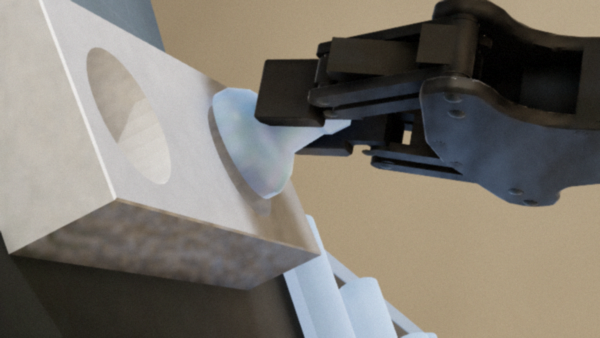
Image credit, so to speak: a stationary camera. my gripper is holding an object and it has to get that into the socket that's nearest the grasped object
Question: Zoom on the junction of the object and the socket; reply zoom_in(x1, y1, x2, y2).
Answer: zoom_in(110, 0, 360, 250)
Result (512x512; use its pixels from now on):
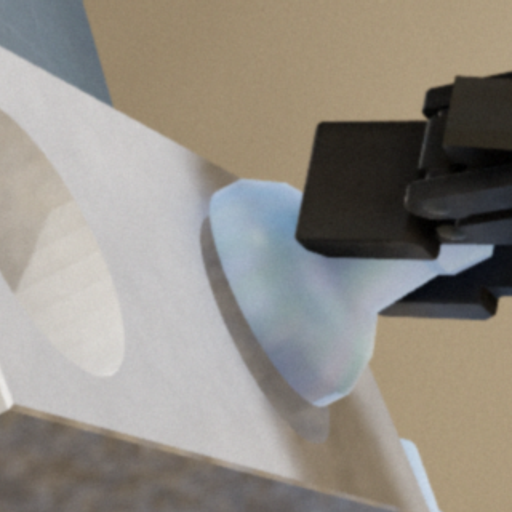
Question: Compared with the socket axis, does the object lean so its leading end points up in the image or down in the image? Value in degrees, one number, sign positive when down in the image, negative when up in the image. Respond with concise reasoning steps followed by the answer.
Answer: Leading end at [271, 298]
10 mm back along its center line: [330, 268]
If it were straight, that would be at [330, 268]
The difference has a component of 0.3 px down in the image
At about 6.85 px/mm, that's 0.3 / 6.85 = 0.0 mm
Its back end leans asin(0.0 / 10) = 0° that way
Answer: 0
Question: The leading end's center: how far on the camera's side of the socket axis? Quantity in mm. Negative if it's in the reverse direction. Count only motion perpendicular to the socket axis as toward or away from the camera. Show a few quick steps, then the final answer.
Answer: Leading end at [271, 298], socket at [266, 329]
Gap along the axis ≈ 2.7 mm
Pushed straight in, it lands at [256, 306]
Its miss has a component of 1.5 px away from the camera
Scale that way ≈ 1.79 px/mm
Offset = 1.5 / 1.79 = 0.8 mm
Answer: -0.8
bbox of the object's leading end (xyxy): [209, 191, 331, 405]
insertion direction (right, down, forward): [-0.87, 0.43, 0.23]
